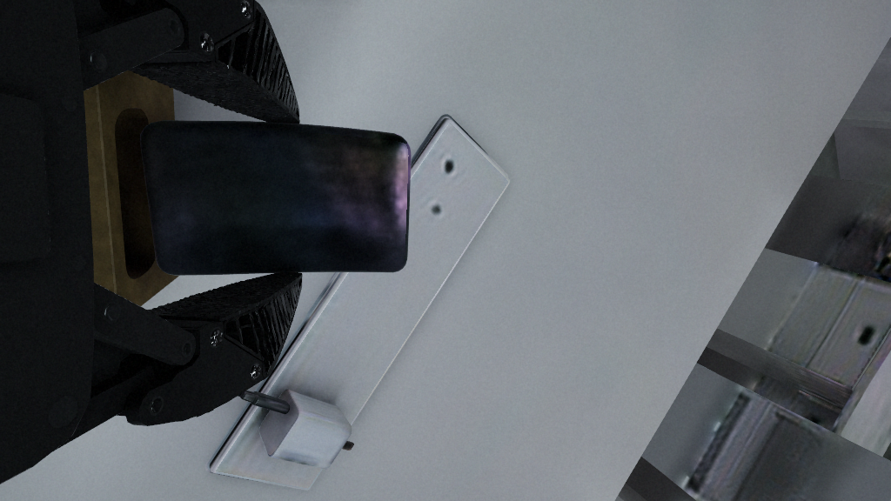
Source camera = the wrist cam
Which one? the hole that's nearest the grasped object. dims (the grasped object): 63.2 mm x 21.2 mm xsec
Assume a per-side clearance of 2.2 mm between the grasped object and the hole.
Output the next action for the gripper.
Swing the grasped object's tail end 4° down in the image and 3° towards the camera, pivoting on its leading end. Then guide it straight in.
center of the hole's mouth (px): [137, 195]
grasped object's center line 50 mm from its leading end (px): [280, 200]
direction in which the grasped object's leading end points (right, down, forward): [-0.98, 0.00, -0.19]
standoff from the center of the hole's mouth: 4.5 mm
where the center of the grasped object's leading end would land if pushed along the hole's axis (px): [137, 196]
